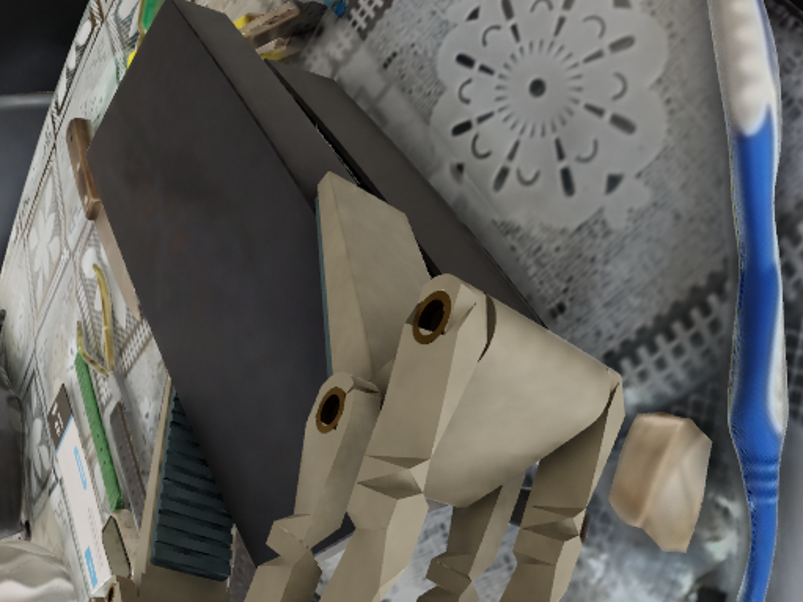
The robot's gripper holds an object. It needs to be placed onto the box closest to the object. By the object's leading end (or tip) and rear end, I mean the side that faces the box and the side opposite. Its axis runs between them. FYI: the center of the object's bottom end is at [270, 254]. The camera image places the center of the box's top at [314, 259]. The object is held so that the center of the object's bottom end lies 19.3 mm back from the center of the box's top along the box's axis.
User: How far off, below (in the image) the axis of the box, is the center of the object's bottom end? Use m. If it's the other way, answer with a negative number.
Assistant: -0.0004
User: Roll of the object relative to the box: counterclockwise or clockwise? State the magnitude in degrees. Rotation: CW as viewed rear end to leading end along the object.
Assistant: clockwise, 5°
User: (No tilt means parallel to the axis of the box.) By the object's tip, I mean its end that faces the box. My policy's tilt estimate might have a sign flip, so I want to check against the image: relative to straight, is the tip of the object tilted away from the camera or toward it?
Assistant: The tip is tilted away from the camera.
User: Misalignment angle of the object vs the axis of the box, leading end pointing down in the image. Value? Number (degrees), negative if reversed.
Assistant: -1
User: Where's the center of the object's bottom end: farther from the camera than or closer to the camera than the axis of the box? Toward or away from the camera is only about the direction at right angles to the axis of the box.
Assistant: closer
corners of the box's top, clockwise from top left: [265, 53], [534, 395], [374, 534], [196, 189]
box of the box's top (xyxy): [196, 53, 534, 534]
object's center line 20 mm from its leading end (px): [209, 250]
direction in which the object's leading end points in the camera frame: [0.72, 0.00, 0.69]
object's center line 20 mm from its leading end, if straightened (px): [205, 248]
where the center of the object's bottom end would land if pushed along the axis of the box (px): [324, 259]
